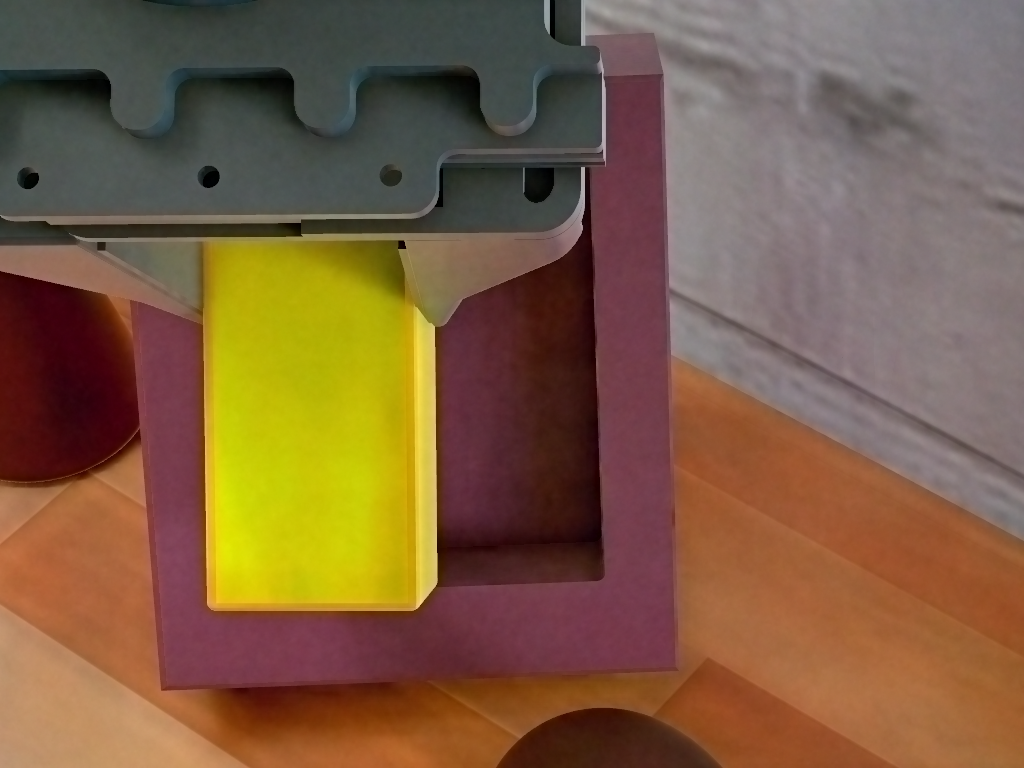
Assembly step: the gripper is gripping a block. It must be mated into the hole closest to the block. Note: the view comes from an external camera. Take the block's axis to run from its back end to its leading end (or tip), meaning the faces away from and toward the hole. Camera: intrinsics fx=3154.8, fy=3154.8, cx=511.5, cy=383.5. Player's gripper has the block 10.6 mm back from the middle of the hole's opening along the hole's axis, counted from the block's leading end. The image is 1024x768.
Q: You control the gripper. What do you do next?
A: Swing the block's back end 5° right and 14° away from the camera, pivoting on its leading end. Move the block 21.5 mm right and 1.5 mm away from the camera. Then push it straight in.
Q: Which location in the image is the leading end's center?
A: (335, 378)
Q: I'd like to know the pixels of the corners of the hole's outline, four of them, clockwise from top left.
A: (360, 171), (591, 161), (605, 580), (383, 589)
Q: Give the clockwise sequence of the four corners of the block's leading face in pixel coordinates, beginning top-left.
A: (232, 168), (434, 166), (438, 587), (237, 588)
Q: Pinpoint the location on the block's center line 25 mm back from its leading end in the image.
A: (312, 387)
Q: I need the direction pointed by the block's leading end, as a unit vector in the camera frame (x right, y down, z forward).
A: [0.07, -0.05, 1.00]
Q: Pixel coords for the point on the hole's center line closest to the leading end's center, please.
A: (485, 402)
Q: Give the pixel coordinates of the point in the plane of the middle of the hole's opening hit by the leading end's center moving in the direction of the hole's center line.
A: (339, 356)
